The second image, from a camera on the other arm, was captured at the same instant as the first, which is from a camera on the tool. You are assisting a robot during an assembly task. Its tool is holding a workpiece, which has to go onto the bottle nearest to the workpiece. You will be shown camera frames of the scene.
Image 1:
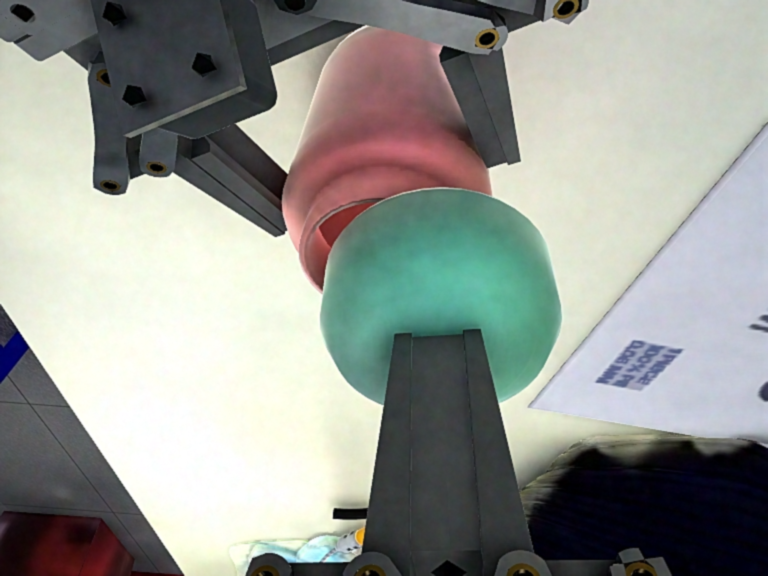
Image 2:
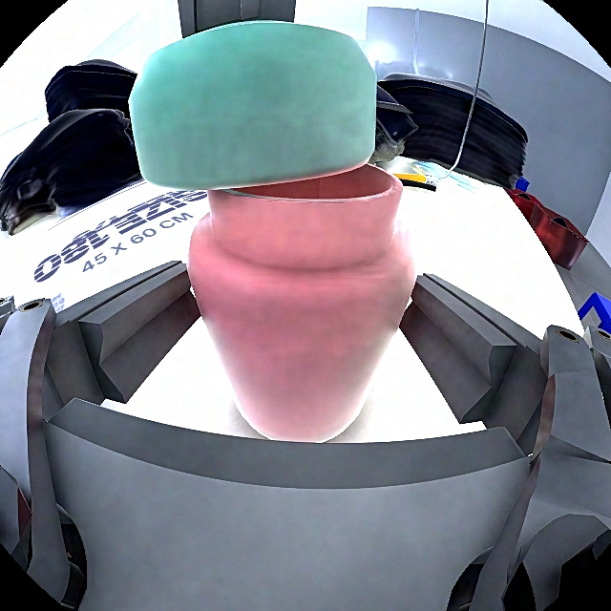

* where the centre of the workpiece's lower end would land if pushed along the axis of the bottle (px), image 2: (255, 162)
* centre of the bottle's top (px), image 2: (304, 169)
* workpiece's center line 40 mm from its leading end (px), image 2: (247, 33)
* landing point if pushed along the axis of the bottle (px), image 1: (436, 268)
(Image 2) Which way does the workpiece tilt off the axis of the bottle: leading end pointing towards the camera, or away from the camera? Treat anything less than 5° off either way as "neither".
neither
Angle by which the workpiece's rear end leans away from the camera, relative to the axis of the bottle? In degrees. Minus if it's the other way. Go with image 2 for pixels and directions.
-3
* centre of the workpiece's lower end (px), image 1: (436, 276)
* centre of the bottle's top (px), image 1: (382, 261)
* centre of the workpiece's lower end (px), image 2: (255, 151)
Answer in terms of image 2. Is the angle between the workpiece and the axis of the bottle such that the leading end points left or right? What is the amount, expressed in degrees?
right, 3°
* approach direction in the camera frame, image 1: [0.06, -0.72, 0.70]
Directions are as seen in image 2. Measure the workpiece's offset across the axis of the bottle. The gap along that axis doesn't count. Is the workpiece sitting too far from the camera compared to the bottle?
Yes
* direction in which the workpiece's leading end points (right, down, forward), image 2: [0.01, 0.69, 0.72]
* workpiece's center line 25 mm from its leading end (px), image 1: (438, 329)
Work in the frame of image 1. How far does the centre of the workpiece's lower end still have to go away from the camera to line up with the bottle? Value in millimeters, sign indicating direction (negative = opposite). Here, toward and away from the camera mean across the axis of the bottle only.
-2
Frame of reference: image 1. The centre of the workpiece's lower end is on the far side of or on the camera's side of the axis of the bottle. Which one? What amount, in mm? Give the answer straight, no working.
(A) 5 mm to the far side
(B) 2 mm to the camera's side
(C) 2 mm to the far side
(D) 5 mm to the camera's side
C
